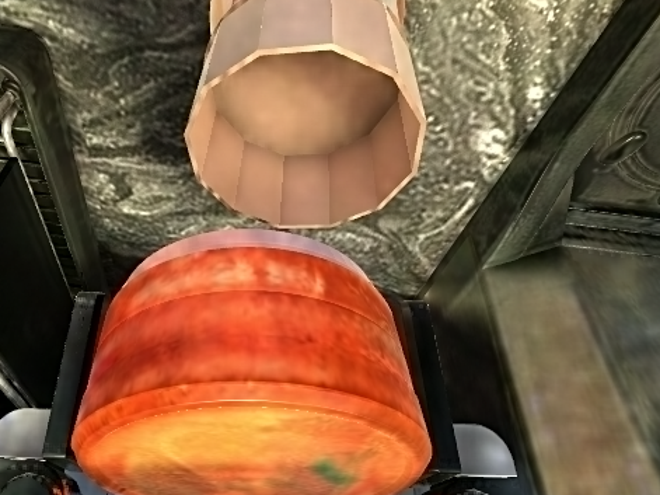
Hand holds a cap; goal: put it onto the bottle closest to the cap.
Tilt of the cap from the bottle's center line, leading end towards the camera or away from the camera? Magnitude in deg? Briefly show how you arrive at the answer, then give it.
If it were straight, the cap would be seen about 61° from end-on
It's seen about 56° from end-on
Its rear end leans 61 - 56 = 5° towards the camera, so its leading end points away from the camera
Answer: away, 5°
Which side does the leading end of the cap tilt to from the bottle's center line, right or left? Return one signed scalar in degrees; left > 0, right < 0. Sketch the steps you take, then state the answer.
Leading end at (247, 316)
30 mm back along its center line: (247, 434)
If it were straight, that would be at (234, 436)
The difference has a component of 13.5 px right
At about 4.58 px/mm, that's 13.5 / 4.58 = 2.9 mm
Its rear end leans asin(2.9 / 30) = 6° that way, so its leading end points left
Answer: 6
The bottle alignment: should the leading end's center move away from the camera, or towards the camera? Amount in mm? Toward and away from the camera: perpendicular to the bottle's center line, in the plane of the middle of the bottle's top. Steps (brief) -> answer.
Leading end at (247, 316), bottle at (300, 153)
Gap along the axis ≈ 39.1 mm
Pushed straight on, it lands at (259, 207)
Its miss has a component of 56.7 px away from the camera
Scale that way ≈ 2.44 px/mm
Offset = 56.7 / 2.44 = 23.2 mm
Answer: towards, 23.2 mm
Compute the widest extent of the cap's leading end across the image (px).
257 px
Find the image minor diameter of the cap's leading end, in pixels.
149 px
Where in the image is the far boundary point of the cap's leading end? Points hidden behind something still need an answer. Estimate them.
(246, 377)
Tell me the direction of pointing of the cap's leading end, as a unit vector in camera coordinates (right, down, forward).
[0.03, -0.71, 0.71]
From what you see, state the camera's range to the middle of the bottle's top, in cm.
13.2 cm
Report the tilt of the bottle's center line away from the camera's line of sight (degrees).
41°
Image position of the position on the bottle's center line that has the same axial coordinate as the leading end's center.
(296, 269)
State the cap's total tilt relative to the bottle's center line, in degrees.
7°
